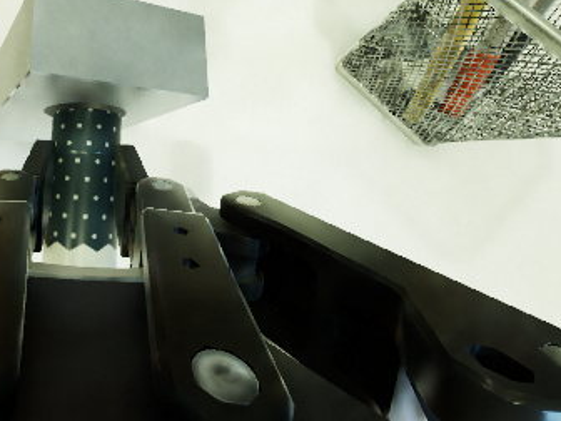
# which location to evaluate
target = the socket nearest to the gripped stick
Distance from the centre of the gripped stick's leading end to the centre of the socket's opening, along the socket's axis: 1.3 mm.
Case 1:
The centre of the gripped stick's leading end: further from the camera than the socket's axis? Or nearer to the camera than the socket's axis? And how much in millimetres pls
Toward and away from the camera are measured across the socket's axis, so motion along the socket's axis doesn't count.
Hard to tell from this view: somewhere between 9 mm nearer and 3 mm further. I'd look again from closer, or from another side.

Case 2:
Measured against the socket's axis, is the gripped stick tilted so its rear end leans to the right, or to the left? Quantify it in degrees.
1 deg left
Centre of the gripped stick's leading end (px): (87, 115)
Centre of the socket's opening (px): (85, 113)
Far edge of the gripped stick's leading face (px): (87, 122)
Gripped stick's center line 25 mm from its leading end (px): (84, 183)
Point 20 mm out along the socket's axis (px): (83, 165)
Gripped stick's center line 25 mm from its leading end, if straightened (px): (85, 183)
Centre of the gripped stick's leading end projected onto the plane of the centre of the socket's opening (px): (87, 112)
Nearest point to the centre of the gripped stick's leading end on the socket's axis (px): (84, 116)
